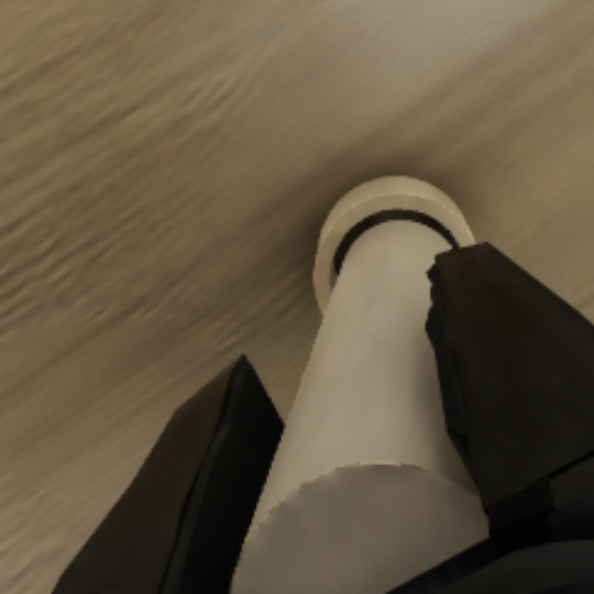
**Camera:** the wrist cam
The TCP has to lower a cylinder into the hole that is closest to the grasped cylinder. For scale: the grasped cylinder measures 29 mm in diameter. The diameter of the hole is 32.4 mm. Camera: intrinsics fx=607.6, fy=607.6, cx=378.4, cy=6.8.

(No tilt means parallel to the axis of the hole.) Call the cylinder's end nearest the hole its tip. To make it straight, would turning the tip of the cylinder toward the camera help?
Yes

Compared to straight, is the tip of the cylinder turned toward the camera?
No

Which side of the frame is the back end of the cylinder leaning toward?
Left
